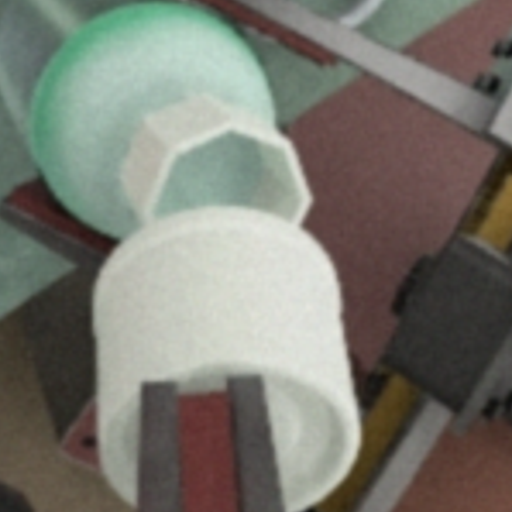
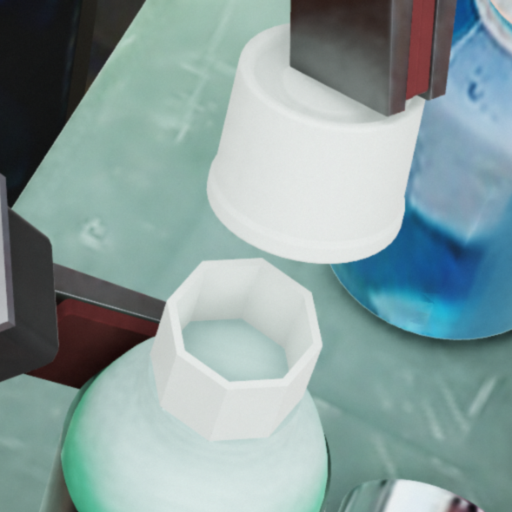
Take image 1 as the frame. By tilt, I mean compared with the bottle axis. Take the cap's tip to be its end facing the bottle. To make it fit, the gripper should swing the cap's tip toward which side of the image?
Left
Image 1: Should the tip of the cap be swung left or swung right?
It should be swung left.
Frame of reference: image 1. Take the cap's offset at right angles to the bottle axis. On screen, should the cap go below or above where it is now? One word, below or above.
above
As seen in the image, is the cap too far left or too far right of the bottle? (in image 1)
Too far left
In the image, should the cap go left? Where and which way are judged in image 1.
No
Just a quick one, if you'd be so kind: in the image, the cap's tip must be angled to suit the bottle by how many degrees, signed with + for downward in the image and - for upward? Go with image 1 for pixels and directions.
+18°
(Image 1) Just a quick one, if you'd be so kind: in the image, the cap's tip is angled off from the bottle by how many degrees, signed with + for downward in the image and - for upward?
-18°
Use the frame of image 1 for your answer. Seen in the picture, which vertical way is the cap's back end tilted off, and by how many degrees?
Down, 18°
